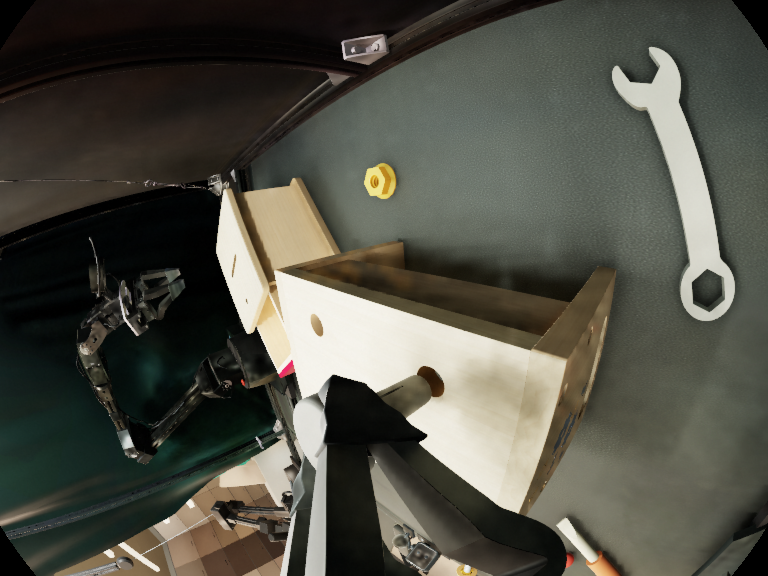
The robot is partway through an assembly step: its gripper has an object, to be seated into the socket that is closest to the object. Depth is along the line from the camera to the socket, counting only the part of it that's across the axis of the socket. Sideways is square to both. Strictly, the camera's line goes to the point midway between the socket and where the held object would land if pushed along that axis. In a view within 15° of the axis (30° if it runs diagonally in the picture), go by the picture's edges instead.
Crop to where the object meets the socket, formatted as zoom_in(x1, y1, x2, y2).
zoom_in(360, 340, 460, 440)
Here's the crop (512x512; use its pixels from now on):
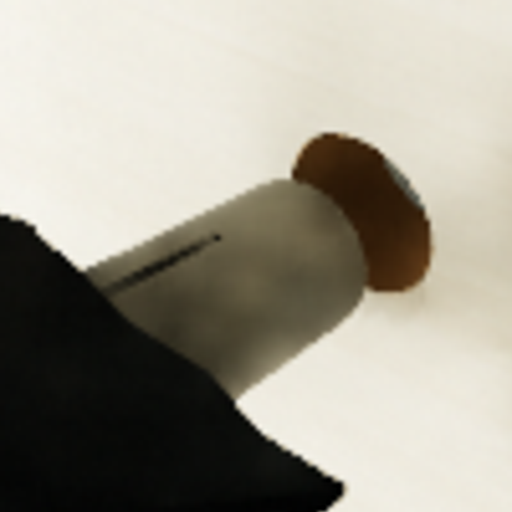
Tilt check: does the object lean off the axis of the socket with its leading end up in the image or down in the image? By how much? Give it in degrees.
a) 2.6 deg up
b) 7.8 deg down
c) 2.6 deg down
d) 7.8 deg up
c
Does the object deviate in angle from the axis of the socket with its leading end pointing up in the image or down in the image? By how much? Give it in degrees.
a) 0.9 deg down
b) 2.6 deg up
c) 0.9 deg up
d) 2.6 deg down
d
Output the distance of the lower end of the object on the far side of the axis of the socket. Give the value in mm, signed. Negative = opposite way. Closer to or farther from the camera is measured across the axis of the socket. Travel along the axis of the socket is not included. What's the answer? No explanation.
6
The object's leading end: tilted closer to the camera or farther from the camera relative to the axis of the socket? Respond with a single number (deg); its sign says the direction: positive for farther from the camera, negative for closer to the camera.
9.5
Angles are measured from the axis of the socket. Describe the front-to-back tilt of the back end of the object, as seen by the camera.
Leaning toward the camera
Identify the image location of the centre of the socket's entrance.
x=360, y=215
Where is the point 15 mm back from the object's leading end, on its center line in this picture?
x=189, y=320
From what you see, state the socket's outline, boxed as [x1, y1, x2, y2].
[292, 134, 432, 292]
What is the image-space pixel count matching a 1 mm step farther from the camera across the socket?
7.3
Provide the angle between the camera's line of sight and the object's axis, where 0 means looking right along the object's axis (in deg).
44.6 deg
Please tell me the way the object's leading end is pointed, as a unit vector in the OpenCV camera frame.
[0.68, -0.13, 0.72]
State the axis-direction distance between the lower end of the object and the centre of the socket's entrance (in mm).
3 mm
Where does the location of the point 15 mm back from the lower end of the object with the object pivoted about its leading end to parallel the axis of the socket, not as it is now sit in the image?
x=179, y=337
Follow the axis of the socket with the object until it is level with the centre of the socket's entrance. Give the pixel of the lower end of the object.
x=324, y=237
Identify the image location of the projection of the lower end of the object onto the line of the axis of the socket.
x=336, y=231
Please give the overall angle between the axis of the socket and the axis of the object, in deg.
9.9 deg
